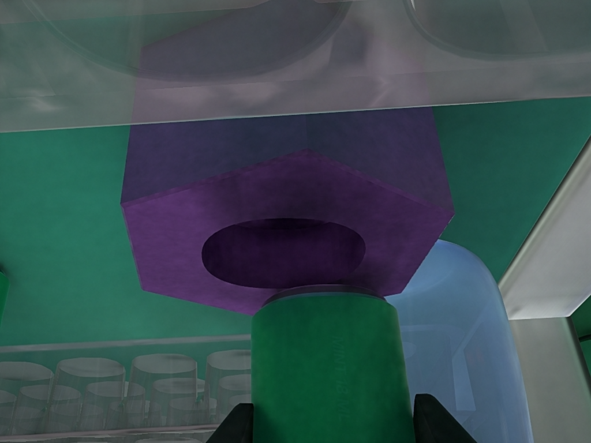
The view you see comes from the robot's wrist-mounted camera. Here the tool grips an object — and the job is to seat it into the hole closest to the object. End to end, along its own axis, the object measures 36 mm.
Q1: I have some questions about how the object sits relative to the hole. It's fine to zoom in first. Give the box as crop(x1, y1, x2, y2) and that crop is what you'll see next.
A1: crop(210, 113, 540, 443)
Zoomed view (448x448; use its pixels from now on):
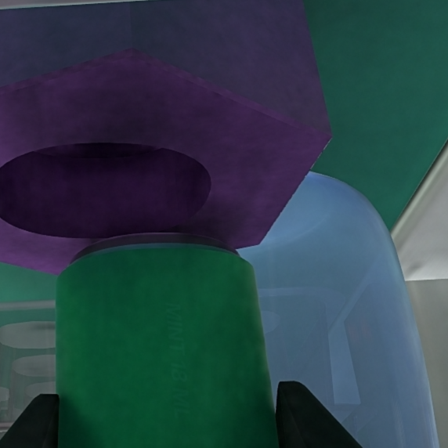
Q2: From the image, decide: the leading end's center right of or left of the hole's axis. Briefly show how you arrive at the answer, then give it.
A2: Leading end at [152, 258], hole at [100, 195]
Gap along the axis ≈ 3.6 mm
Pushed straight in, it lands at [150, 237]
Its miss has a component of 48.2 px right
Scale that way ≈ 6.59 px/mm
Offset = 48.2 / 6.59 = 7.3 mm
So: right
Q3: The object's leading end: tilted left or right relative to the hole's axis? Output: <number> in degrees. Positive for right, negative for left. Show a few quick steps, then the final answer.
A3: Leading end at [152, 258]
20 mm back along its center line: [161, 386]
If it were straight, that would be at [161, 386]
The difference has a component of 0.1 px right
At about 6.92 px/mm, that's 0.1 / 6.92 = 0.0 mm
Its tail end leans asin(0.0 / 20) = 0° that way
So: 0
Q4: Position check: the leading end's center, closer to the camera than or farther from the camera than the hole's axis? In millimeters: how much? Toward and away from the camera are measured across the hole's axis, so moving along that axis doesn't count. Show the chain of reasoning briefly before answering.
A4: Leading end at [152, 258], hole at [100, 195]
Gap along the axis ≈ 3.6 mm
Pushed straight in, it lands at [150, 237]
Its miss has a component of 43.9 px farther from the camera
Scale that way ≈ 2.89 px/mm
Offset = 43.9 / 2.89 = 15.2 mm
So: 15.2 mm farther
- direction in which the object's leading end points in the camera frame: [-0.04, -0.86, 0.51]
